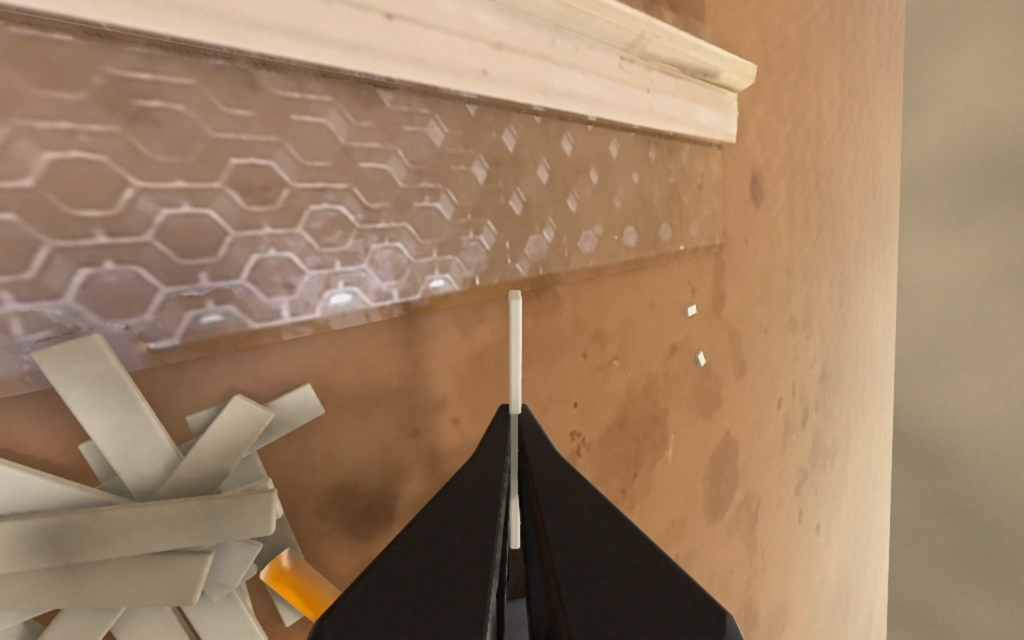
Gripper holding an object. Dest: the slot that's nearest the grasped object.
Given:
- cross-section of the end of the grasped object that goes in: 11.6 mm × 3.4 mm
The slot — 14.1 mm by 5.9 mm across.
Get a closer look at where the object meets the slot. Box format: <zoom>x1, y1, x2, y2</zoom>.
<zoom>420, 450, 600, 630</zoom>
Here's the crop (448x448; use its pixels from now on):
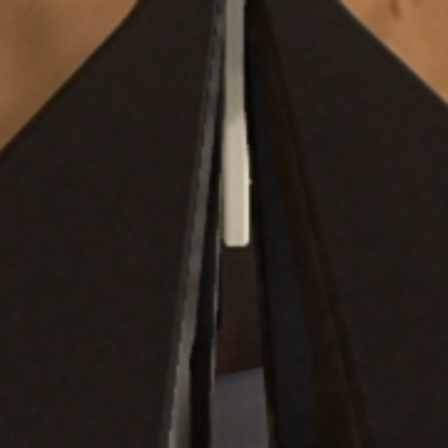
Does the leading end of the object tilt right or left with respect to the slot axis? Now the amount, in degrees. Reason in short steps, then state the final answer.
Leading end at (235, 209)
30 mm back along its center line: (235, 33)
If it were straight, that would be at (179, 27)
The difference has a component of 50.4 px right
At about 7.73 px/mm, that's 50.4 / 7.73 = 6.5 mm
Its tail end leans asin(6.5 / 30) = 13° that way, so its leading end points left
So: 13° left
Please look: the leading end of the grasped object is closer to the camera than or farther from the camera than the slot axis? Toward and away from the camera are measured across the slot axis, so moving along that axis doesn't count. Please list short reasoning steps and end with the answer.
Leading end at (235, 209), slot at (199, 285)
Gap along the axis ≈ 1.5 mm
Pushed straight in, it lands at (238, 218)
Its miss has a component of 44.3 px farther from the camera
Scale that way ≈ 6.12 px/mm
Offset = 44.3 / 6.12 = 7.2 mm
So: farther
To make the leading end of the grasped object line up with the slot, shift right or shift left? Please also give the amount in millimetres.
7.6 mm left
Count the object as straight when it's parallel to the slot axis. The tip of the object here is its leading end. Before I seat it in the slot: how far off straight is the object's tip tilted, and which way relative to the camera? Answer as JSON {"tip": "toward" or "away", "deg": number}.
{"tip": "away", "deg": 9}
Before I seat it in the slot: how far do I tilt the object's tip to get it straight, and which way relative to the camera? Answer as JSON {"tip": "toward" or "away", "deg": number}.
{"tip": "toward", "deg": 9}
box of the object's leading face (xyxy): [223, 174, 248, 249]
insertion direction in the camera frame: [0.25, 0.94, 0.22]
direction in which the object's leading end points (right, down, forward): [0.00, 0.95, 0.31]
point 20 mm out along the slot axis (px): (158, 160)
